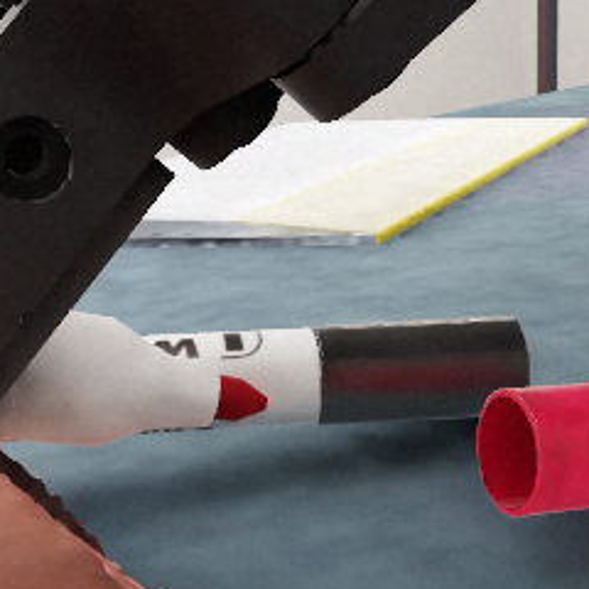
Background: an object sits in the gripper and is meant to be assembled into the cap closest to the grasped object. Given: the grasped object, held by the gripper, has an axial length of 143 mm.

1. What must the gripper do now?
Swing the object's tail end 11° toward the bottom of the picture and 3° to the far side, pivoting on its leading end. Shift the object 7.5 mm toward the bottom of the picture and 3.0 mm to the far side. Then push it straight in.
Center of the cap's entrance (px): [506, 452]
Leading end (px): [264, 403]
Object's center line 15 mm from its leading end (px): [123, 384]
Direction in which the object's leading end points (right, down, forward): [0.92, 0.14, 0.35]
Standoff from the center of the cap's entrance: 29.3 mm
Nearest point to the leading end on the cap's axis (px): [262, 475]
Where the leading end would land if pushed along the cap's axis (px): [513, 385]
